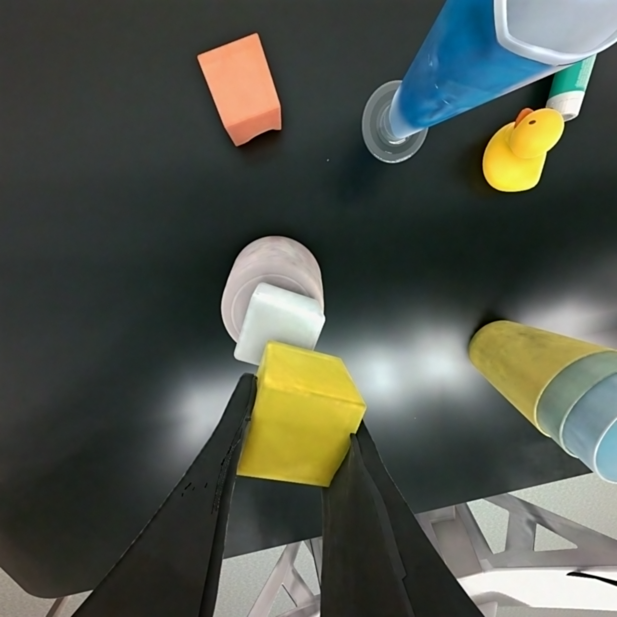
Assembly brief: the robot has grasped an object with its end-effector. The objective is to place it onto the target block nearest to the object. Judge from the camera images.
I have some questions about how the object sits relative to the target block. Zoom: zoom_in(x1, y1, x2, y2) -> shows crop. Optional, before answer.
zoom_in(160, 250, 400, 490)
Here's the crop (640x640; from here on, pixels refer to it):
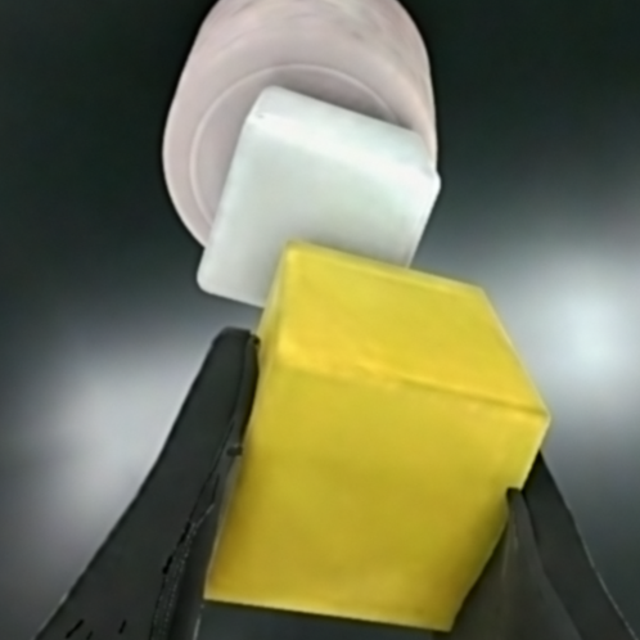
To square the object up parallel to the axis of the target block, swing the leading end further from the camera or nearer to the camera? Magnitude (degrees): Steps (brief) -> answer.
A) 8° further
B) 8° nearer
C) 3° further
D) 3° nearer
Leading end at (356, 353)
30 mm back along its center line: (371, 485)
If it were straight, that would be at (364, 495)
The difference has a component of 9.1 px nearer to the camera
At about 6.2 px/mm, that's 9.1 / 6.2 = 1.5 mm
Its tail end leans asin(1.5 / 30) = 3° that way, so its leading end points further from the camera
Answer: D
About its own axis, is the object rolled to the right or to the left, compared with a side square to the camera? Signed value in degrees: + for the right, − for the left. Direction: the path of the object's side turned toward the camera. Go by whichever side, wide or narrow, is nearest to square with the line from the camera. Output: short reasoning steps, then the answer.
Across its leading end, its midline runs from (257, 330) to (449, 373)
Square to the camera, that would run from (254, 367) to (454, 338)
So it's rolled about 23° to the right
Answer: +23
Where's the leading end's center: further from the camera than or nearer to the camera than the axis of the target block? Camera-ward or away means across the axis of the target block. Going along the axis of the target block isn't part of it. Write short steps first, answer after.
Leading end at (356, 353), target block at (318, 238)
Gap along the axis ≈ 3.1 mm
Pushed straight on, it lands at (355, 342)
Its miss has a component of 104.8 px further from the camera
Scale that way ≈ 5.2 px/mm
Offset = 104.8 / 5.2 = 20.2 mm
Answer: Further
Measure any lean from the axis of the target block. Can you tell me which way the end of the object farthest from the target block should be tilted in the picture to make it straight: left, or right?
Left
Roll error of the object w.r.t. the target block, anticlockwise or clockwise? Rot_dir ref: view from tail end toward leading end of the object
Anticlockwise
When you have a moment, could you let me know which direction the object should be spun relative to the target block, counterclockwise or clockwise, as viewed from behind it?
Clockwise
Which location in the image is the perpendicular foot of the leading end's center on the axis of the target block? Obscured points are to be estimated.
(318, 247)
